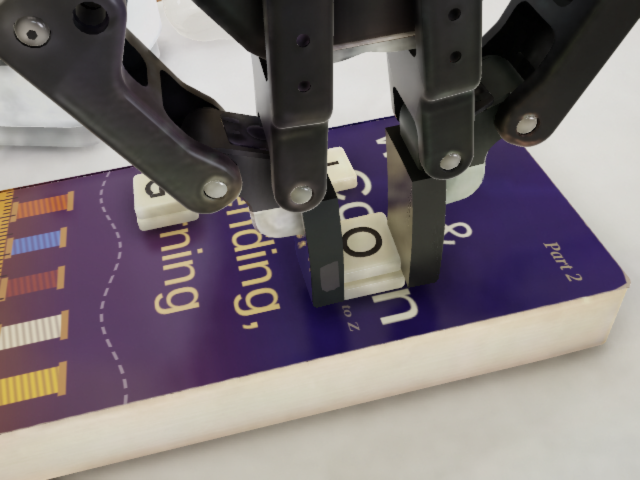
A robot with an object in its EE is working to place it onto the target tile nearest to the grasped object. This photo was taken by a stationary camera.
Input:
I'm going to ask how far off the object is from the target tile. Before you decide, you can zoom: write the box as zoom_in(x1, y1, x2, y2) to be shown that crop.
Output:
zoom_in(300, 170, 450, 320)
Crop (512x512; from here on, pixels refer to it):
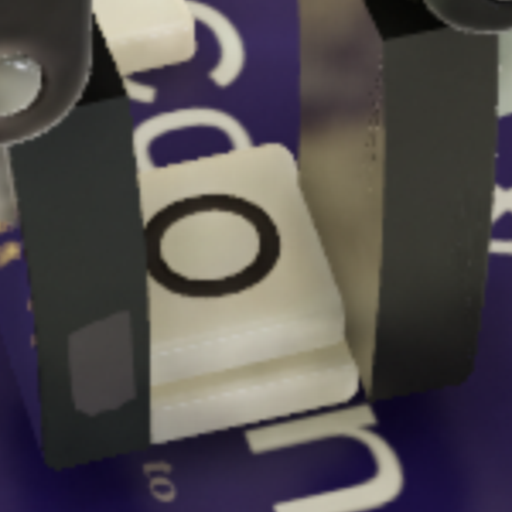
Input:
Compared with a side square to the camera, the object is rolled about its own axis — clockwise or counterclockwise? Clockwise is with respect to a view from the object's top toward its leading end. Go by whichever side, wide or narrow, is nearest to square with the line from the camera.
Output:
counterclockwise
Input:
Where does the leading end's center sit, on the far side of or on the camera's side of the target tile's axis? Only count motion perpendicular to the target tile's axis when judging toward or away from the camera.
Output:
far side
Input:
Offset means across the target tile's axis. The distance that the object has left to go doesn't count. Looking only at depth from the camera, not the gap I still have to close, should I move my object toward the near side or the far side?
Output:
Toward the near side.
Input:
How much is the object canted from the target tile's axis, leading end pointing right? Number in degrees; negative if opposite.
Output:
-2
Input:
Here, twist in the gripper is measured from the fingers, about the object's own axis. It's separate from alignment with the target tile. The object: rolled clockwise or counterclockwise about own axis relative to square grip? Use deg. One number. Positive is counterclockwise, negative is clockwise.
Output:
1
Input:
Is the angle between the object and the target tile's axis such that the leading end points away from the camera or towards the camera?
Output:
away
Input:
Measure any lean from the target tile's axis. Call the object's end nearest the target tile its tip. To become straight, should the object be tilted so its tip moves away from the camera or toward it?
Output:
It should be tilted so its tip moves toward the camera.
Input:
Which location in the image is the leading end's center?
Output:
[209, 276]
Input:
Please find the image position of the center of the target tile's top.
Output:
[217, 307]
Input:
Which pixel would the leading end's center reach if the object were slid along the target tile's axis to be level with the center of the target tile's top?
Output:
[209, 292]
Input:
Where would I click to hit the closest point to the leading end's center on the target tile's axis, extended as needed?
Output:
[217, 292]
